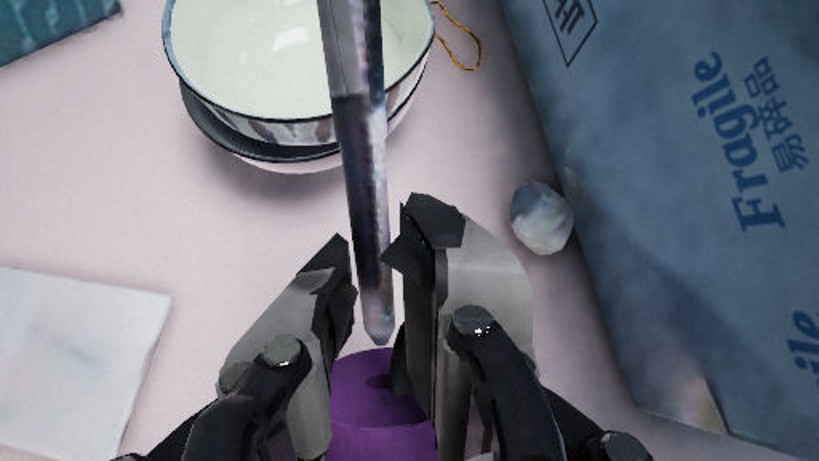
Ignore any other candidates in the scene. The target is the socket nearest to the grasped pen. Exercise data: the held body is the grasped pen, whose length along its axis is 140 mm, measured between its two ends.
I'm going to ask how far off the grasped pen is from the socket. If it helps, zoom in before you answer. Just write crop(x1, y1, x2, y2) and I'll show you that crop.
crop(290, 240, 470, 420)
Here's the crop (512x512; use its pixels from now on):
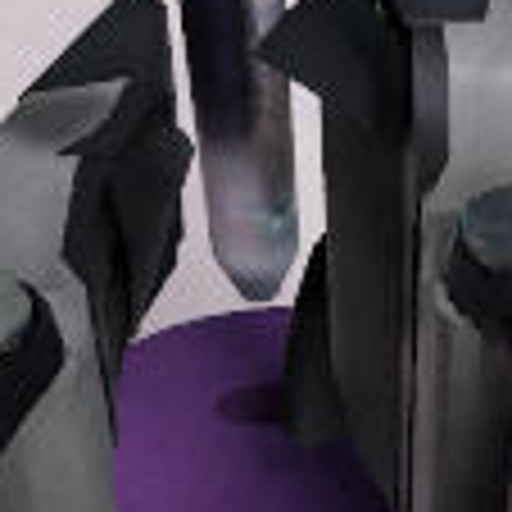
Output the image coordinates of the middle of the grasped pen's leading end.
(260, 293)
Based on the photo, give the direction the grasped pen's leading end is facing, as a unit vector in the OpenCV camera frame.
[0.02, 0.73, 0.68]
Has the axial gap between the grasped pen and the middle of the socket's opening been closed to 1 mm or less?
no
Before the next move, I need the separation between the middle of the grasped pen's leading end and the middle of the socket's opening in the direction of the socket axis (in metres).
0.0148 m
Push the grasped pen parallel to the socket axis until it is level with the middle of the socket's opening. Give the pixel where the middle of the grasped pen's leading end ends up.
(266, 401)
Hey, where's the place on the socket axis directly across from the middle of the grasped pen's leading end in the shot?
(264, 295)
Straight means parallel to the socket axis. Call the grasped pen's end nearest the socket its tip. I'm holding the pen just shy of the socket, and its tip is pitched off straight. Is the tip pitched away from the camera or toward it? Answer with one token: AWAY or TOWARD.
AWAY
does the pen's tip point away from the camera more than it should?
yes
